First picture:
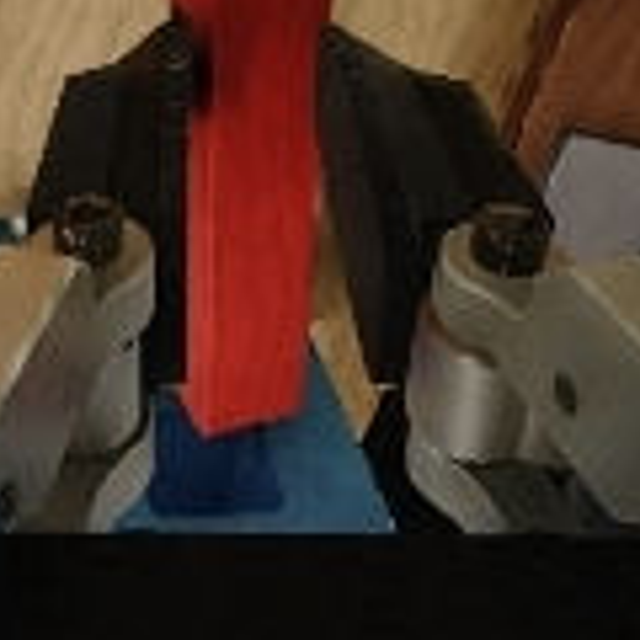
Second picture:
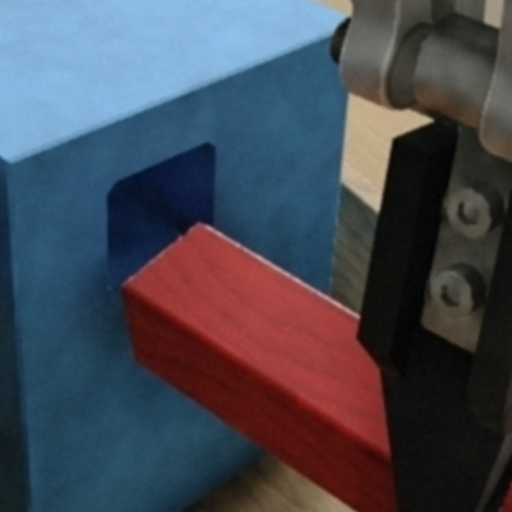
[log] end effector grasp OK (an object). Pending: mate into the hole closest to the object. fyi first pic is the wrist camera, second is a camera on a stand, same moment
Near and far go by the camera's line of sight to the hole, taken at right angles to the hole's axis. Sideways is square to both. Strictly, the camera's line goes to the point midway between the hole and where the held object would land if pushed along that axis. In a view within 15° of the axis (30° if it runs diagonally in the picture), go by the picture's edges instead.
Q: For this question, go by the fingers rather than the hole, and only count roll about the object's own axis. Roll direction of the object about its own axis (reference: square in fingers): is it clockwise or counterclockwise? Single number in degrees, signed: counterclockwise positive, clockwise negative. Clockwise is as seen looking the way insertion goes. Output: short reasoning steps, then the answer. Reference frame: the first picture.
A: Across its leading end, its midline runs from (181, 405) to (282, 379)
Square in the fingers, that would run from (178, 391) to (287, 392)
So it's rolled about 21° counterclockwise
Answer: 21

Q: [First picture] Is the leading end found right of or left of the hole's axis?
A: Right

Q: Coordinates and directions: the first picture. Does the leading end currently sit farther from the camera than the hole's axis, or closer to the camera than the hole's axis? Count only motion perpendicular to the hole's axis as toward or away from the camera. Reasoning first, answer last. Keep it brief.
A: The first picture: leading end at (232, 391), hole at (207, 459)
The second picture: leading end at (164, 288), hole at (162, 217)
Let g be the gap along the axis, d the offset away from the first picture's camera, and s the offset to the right in the first picture
s ≈ 2.2 mm
In the first picture it looks 10.9 mm out along the axis: 0.71 g + 0.7 d - 0.01 s = 10.9
In the second picture it looks 8.7 mm across the axis (down is positive): 0.86 d + 0.51 s = 8.7
Solving: g = 6.7 mm, d = 8.8 mm
Answer: Farther

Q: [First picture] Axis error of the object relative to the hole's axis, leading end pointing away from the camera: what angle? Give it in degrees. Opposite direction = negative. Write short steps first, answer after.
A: If it were straight, the object would be seen about 49° from end-on
It's seen about 49° from end-on
Its tail end leans 49 - 49 = 0°
Answer: 0

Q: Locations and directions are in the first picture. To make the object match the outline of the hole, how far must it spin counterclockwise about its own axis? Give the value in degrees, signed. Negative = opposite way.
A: -11

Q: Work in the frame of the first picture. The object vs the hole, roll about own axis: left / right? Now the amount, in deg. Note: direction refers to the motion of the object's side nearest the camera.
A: Right, 11°

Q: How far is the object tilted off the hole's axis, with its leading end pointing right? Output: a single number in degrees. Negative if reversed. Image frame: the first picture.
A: 6

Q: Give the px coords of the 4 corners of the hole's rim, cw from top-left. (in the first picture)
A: (134, 412), (256, 409), (288, 512), (149, 519)

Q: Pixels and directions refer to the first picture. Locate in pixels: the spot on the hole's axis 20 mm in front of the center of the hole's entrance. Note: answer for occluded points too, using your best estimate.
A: (224, 358)

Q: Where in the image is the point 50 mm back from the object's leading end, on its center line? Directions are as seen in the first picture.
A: (243, 117)

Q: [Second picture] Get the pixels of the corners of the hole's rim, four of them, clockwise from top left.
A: (106, 185), (216, 137), (212, 244), (108, 297)

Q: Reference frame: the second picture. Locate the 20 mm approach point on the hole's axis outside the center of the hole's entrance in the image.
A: (247, 278)

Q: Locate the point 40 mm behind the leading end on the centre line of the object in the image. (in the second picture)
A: (366, 417)

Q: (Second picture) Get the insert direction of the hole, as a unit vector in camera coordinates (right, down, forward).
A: [-0.72, -0.41, 0.56]

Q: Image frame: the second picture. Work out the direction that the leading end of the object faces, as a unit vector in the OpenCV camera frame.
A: [-0.79, -0.39, 0.47]

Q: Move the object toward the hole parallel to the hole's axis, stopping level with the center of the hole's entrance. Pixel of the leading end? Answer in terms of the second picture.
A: (137, 268)

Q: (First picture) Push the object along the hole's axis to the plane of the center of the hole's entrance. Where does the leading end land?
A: (227, 423)

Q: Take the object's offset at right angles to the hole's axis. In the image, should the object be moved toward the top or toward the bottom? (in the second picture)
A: Top

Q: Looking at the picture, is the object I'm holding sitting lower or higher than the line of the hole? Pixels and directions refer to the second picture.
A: lower

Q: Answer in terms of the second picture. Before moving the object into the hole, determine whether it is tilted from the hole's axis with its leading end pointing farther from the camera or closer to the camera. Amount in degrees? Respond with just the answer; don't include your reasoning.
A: Closer, 5°

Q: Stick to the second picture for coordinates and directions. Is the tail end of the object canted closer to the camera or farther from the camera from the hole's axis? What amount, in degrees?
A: Farther, 5°
